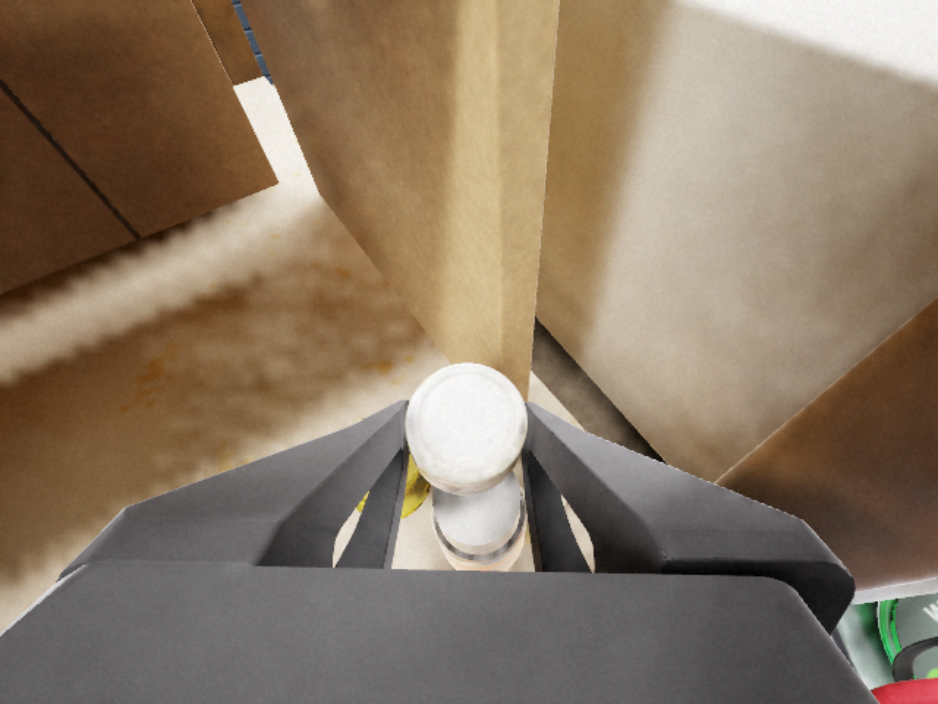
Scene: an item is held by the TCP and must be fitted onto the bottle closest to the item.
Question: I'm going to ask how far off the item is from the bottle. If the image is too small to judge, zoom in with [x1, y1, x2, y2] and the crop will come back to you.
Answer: [350, 280, 650, 580]
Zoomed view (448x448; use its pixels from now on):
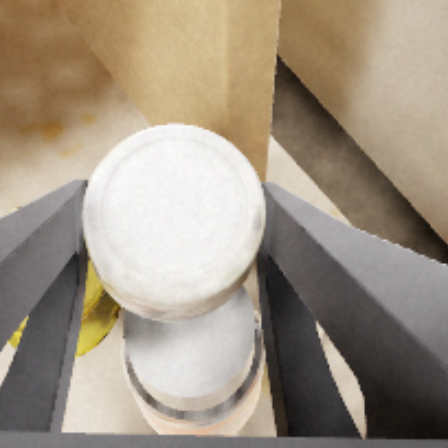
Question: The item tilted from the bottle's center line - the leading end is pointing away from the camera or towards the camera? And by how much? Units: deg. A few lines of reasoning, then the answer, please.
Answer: Leading end at x=173, y=232
10 mm back along its center line: x=173, y=213
If it were straight, that would be at x=168, y=207
The difference has a component of 6.3 px towards the camera
At about 5.28 px/mm, that's 6.3 / 5.28 = 1.2 mm
Its upper end leans asin(1.2 / 10) = 7° that way, so its leading end points away from the camera
=> 7° away
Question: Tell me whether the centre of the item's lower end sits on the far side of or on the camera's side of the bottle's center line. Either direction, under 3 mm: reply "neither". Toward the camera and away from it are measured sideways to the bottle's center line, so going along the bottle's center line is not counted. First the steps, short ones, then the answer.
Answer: Leading end at x=173, y=232, bottle at x=189, y=323
Gap along the axis ≈ 7.2 mm
Pushed straight on, it lands at x=176, y=247
Its miss has a component of 76.9 px away from the camera
Scale that way ≈ 5.2 px/mm
Offset = 76.9 / 5.2 = 14.8 mm
=> far side
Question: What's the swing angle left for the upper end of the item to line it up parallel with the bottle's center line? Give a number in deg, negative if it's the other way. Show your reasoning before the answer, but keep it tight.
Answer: Leading end at x=173, y=232
10 mm back along its center line: x=173, y=213
If it were straight, that would be at x=168, y=207
The difference has a component of 4.0 px right
At about 5.84 px/mm, that's 4.0 / 5.84 = 0.7 mm
Its upper end leans asin(0.7 / 10) = 4° that way, so its leading end points left
=> 4
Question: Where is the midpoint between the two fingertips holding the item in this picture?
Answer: x=174, y=210
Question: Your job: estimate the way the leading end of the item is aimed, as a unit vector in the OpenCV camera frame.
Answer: [-0.01, 0.49, 0.87]
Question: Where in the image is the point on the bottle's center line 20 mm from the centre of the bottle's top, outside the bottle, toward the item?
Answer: x=181, y=284
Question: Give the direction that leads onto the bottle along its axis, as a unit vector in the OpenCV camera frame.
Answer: [0.08, 0.58, 0.81]
